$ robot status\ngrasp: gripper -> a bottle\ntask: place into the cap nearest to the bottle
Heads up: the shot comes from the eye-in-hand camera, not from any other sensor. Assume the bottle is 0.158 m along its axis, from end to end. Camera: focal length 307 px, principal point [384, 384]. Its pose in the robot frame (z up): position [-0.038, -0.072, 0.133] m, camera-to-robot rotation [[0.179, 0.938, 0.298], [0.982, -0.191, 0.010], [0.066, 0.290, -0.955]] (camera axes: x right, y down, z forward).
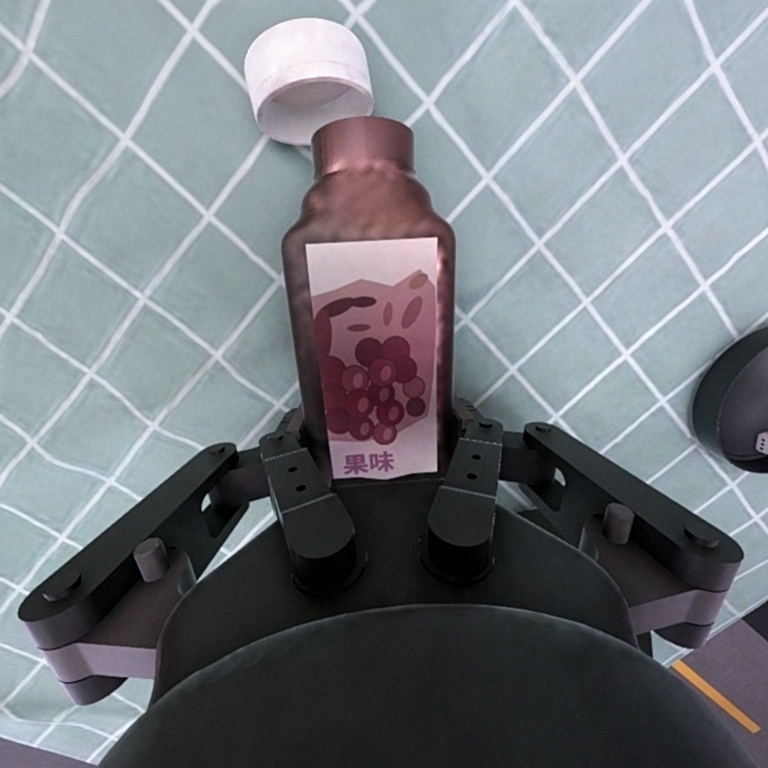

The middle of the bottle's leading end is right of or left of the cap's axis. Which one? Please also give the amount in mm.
right, 14.2 mm
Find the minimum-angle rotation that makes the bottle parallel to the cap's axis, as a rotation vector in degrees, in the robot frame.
[0, 0, 7]
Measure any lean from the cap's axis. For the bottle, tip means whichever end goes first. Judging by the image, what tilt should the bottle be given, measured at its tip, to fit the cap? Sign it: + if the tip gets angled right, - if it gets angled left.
-7°
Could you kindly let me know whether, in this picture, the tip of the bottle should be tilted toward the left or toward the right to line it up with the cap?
The tip should be tilted toward the left.
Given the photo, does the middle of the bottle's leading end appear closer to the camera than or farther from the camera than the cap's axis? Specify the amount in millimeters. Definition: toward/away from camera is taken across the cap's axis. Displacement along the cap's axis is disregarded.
closer, 2.3 mm
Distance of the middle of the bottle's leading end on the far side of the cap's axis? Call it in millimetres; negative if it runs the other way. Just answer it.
-2.3
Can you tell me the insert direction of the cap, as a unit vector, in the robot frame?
[-1.00, 0.00, 0.00]
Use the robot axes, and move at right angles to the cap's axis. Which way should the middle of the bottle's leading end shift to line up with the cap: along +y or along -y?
-y
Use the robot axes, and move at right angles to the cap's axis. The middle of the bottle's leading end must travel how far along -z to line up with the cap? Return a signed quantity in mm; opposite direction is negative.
2.6
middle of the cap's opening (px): [316, 116]
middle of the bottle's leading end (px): [362, 143]
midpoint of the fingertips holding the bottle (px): [379, 412]
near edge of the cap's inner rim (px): [306, 82]
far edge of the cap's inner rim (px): [324, 141]
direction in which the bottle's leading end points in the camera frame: [-0.06, -0.96, -0.29]
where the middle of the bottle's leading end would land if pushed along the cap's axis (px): [356, 104]
